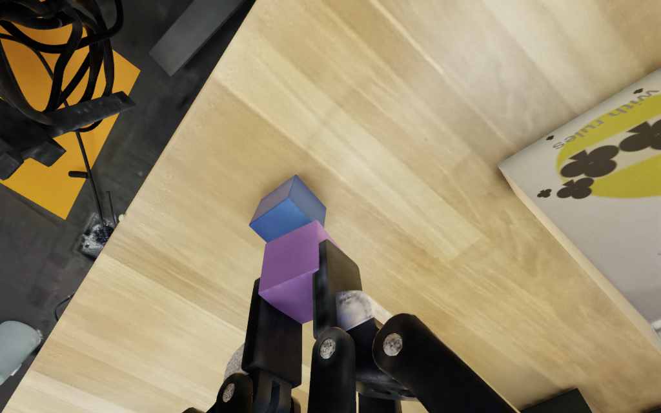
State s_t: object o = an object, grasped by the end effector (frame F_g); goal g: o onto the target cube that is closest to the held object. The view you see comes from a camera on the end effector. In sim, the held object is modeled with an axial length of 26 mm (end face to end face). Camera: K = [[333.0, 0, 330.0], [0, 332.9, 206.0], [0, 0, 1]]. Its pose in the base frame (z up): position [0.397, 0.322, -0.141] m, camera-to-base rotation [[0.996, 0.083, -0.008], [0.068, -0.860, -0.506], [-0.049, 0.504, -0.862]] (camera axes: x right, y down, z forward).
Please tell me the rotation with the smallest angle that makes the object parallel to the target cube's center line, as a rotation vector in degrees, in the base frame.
[-8, -6, 0]

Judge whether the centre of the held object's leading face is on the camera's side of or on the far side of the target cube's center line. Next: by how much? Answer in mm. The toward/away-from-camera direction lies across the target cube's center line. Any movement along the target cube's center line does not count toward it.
camera's side, 3.8 mm

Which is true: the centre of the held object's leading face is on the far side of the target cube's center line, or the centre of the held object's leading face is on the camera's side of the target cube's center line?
camera's side

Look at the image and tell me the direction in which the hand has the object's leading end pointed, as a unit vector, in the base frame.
[-0.11, 0.14, -0.98]

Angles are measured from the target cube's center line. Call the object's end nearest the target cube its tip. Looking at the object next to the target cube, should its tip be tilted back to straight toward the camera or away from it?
Its tip should be tilted back away from the camera.

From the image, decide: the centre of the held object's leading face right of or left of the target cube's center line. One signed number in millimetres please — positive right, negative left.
+11.1

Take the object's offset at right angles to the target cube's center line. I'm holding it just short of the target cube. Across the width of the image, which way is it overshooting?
To the right.

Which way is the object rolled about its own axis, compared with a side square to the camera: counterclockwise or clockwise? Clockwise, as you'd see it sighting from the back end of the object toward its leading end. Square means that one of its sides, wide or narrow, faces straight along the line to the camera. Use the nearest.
counterclockwise

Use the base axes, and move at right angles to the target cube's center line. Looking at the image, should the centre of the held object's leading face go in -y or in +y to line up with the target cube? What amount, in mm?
-y, 1.9 mm

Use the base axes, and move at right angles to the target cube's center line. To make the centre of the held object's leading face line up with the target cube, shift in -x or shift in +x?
-x

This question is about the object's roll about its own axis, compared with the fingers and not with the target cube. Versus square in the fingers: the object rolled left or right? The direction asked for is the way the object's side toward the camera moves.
right

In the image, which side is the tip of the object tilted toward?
Left

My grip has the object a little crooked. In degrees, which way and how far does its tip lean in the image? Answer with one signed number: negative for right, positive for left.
7°

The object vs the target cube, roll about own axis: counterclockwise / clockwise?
clockwise

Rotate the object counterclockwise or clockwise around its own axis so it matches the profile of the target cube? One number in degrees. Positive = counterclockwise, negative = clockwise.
+8

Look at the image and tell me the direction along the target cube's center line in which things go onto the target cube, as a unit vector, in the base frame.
[0.00, 0.00, -1.00]

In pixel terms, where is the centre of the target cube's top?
(286,230)

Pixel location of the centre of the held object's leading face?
(307,249)

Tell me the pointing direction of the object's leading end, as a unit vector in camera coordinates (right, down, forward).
[-0.05, -0.63, 0.78]

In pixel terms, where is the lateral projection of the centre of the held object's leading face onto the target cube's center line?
(280,251)

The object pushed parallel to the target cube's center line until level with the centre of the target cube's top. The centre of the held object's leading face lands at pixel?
(310,229)
